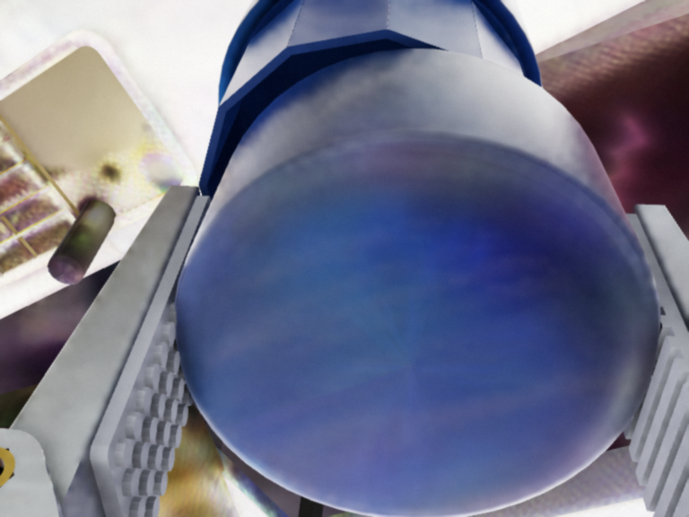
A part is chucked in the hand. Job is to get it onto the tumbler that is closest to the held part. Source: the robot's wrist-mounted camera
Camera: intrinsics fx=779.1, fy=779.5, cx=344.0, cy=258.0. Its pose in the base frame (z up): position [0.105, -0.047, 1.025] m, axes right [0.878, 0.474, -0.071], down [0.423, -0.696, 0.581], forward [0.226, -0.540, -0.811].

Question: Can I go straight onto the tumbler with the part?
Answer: No. Swing the part's tail end 3.0° to the far side, pivoting on its leading end. Move the part 7.0 mm left and 5.2 mm to the near side. Then slide it straight on.

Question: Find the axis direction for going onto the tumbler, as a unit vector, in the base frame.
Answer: [0.00, 0.00, -1.00]

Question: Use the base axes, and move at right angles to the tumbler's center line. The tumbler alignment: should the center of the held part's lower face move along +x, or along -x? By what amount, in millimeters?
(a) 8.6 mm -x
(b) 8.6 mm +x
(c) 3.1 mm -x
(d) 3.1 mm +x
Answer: a

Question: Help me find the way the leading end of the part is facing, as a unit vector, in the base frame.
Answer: [0.02, -0.05, -1.00]
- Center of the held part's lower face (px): (410, 237)
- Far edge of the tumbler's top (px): (368, 331)
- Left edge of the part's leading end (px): (219, 229)
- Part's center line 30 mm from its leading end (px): (410, 348)
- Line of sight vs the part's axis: 31.0°
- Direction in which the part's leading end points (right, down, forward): [0.07, -0.54, 0.84]
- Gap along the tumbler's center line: 3.1 mm
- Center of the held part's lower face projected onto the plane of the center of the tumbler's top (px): (410, 227)
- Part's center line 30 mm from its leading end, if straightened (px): (410, 356)
